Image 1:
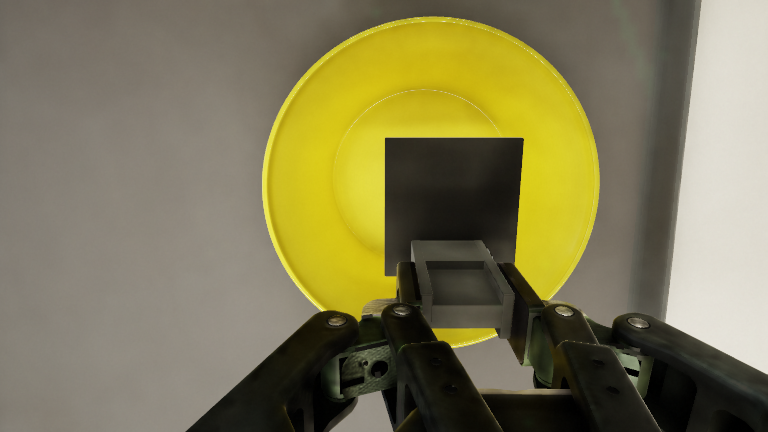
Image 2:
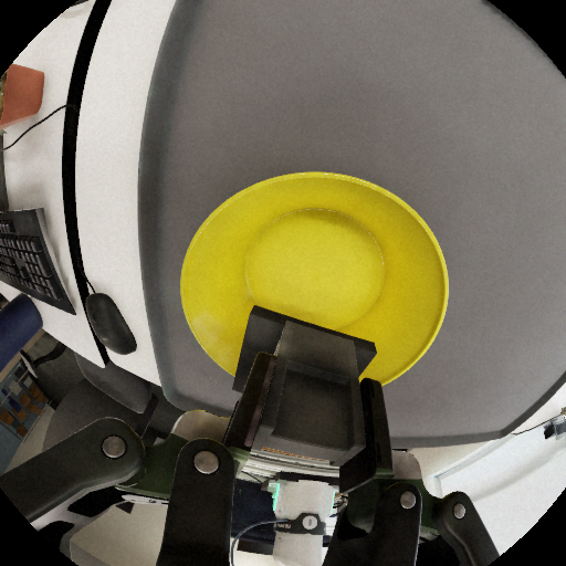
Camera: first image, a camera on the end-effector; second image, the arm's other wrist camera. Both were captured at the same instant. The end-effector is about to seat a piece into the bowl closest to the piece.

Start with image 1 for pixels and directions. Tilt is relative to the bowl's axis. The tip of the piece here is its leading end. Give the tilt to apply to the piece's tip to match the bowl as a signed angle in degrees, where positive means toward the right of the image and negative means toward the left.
+3°

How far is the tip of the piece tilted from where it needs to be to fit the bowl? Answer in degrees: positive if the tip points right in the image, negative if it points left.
-3°

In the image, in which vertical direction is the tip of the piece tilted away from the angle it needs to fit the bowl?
Up

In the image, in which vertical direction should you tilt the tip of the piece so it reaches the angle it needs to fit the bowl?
Down

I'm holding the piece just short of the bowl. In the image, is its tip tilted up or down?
Up

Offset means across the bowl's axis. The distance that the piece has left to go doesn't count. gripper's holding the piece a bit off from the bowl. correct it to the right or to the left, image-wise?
to the left

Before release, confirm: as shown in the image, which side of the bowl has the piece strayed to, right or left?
Right

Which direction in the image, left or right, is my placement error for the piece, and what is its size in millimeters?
Right, 7 mm

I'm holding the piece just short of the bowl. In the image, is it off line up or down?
up

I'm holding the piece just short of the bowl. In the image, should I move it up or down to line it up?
down
